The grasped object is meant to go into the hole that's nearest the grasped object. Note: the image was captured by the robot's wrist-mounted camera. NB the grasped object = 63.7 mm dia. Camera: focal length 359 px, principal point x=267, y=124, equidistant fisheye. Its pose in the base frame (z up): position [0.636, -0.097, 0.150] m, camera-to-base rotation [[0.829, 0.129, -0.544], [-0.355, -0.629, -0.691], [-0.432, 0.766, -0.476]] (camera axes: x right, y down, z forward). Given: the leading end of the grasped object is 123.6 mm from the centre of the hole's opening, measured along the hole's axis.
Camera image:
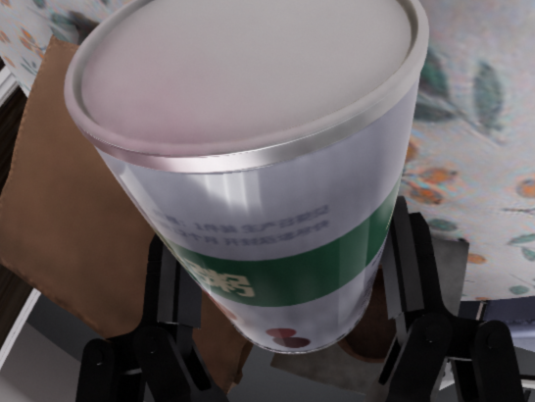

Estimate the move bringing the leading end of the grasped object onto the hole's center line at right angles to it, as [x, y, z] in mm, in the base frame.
[20.5, 0.0, -16.3]
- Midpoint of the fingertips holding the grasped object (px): x=286, y=220
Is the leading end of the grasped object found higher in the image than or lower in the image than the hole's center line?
Lower
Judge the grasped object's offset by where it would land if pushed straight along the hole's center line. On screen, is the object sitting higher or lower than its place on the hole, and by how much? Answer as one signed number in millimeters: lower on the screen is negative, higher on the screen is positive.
-5.0 mm
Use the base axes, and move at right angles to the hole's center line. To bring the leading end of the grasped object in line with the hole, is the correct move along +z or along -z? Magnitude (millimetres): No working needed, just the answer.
-z, 16.3 mm
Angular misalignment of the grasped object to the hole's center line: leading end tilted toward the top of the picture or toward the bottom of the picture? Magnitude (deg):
Down, 4.0°
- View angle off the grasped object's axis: 21.6°
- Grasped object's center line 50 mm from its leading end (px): x=282, y=221
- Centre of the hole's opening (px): x=380, y=312
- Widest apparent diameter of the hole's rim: 96 px
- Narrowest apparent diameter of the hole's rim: 88 px
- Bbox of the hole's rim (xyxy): [333, 268, 427, 358]
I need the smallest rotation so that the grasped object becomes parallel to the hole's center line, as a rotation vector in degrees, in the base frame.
[9, 0, 9]
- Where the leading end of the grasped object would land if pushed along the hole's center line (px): x=345, y=324
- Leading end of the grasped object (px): x=295, y=280
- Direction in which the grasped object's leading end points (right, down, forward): [0.15, 0.72, 0.68]
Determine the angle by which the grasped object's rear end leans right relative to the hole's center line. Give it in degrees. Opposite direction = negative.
+12.4
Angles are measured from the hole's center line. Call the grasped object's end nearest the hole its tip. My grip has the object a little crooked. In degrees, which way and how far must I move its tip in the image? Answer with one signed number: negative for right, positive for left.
-12.4°
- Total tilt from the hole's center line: 13.0°
